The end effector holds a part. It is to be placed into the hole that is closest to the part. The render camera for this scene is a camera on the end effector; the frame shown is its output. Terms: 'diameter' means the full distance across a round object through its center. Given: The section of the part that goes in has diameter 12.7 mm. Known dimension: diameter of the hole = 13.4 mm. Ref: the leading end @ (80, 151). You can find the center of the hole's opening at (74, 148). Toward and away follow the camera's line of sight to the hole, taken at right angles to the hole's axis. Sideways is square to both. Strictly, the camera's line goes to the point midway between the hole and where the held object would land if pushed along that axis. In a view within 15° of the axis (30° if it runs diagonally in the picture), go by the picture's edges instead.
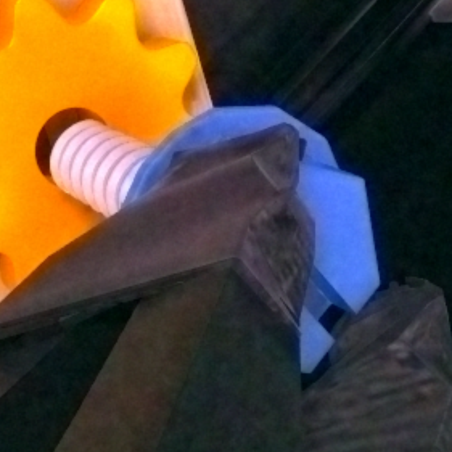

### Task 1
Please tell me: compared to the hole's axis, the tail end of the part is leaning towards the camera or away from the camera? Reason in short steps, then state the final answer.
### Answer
If it were straight, the part would be seen about 24° from end-on
It's seen about 28° from end-on
Its tail end leans 28 - 24 = 4° away from the camera, so its leading end points towards the camera
=> away
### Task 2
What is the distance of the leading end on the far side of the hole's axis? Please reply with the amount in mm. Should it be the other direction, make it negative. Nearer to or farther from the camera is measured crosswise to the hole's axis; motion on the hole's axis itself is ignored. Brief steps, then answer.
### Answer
Leading end at (80, 151), hole at (74, 148)
Gap along the axis ≈ 3.6 mm
Pushed straight in, it lands at (73, 147)
Its miss has a component of 1.4 px towards the camera
Scale that way ≈ 5.54 px/mm
Offset = 1.4 / 5.54 = 0.3 mm
=> -0.3
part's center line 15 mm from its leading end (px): (122, 173)
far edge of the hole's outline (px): (106, 166)
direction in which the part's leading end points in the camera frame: [-0.44, -0.10, 0.89]
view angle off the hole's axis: 23°
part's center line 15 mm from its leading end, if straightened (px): (115, 171)
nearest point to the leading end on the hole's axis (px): (82, 152)
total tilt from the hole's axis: 5°
